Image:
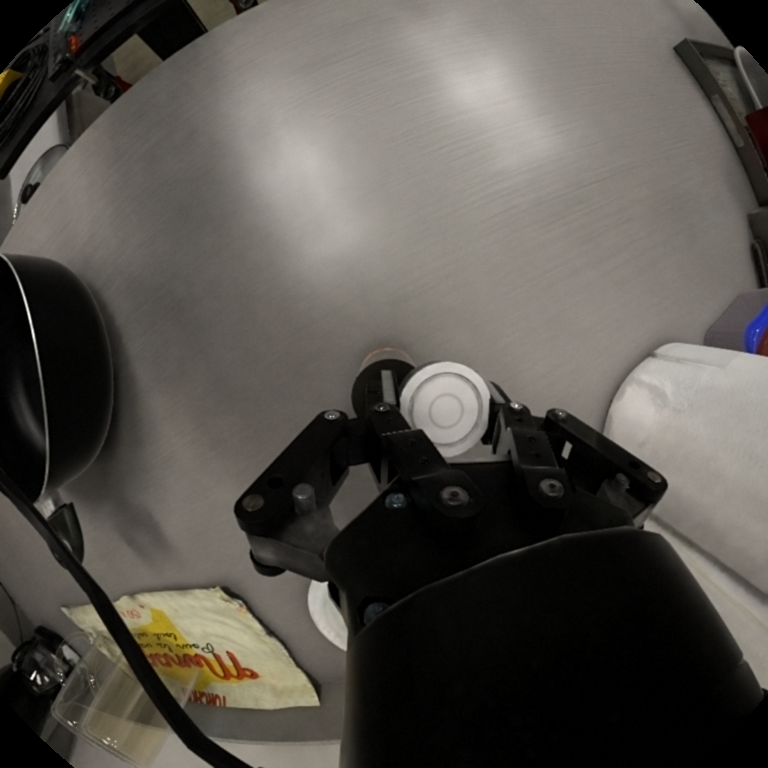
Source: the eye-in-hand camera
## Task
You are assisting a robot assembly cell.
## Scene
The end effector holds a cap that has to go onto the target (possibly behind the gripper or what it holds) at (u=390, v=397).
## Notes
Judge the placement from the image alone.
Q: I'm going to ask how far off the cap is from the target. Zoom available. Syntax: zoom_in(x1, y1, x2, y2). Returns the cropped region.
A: zoom_in(240, 200, 540, 500)
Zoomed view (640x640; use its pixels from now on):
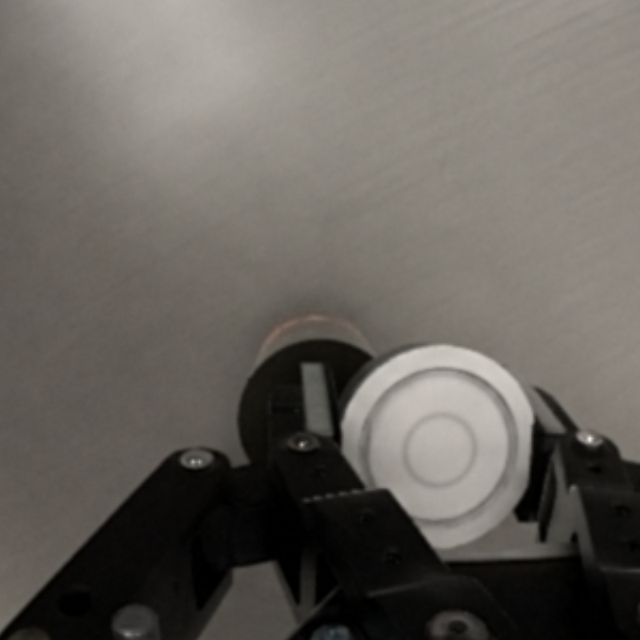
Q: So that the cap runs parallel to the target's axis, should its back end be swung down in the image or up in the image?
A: Down
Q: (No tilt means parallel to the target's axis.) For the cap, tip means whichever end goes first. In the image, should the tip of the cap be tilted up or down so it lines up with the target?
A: up
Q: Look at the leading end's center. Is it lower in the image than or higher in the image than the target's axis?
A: Higher
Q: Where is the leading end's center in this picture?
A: [425, 438]
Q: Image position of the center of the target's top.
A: [320, 421]
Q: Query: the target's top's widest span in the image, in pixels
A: 168
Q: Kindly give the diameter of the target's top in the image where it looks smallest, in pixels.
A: 160
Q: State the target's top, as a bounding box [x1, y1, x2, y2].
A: [237, 339, 403, 500]
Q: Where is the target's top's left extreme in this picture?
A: [236, 421]
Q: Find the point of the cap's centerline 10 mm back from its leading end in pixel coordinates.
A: [436, 447]
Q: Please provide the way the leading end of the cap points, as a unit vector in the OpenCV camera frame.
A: [-0.07, -0.13, 0.99]
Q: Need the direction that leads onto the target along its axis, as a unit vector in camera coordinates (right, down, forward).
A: [0.00, -0.19, 0.98]
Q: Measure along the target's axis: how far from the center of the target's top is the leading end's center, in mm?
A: Hard to tell when looking along the axis: probably 14 to 32 mm. A side view would settle it.
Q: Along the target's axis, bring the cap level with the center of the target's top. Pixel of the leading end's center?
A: [409, 413]
